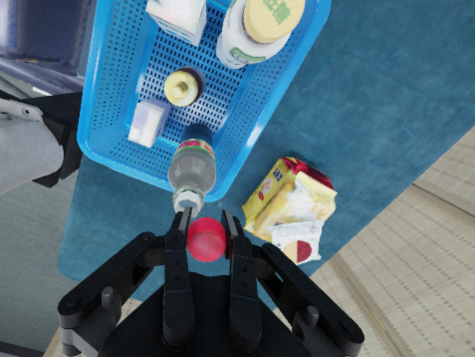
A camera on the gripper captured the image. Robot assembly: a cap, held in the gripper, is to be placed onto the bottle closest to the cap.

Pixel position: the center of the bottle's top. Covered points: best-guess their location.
(187, 209)
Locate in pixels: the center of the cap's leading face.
(206, 233)
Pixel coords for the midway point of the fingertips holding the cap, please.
(206, 221)
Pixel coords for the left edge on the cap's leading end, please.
(188, 232)
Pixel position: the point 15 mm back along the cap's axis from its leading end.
(206, 246)
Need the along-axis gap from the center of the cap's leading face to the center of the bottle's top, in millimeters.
25 mm
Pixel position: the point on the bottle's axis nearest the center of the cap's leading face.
(184, 228)
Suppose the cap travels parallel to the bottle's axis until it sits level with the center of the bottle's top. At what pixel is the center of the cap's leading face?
(206, 213)
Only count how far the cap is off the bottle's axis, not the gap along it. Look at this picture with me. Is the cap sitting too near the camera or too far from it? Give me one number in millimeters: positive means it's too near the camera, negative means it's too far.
-3 mm
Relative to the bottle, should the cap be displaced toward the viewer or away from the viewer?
Toward the viewer
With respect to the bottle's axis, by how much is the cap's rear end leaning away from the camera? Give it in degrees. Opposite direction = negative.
-9
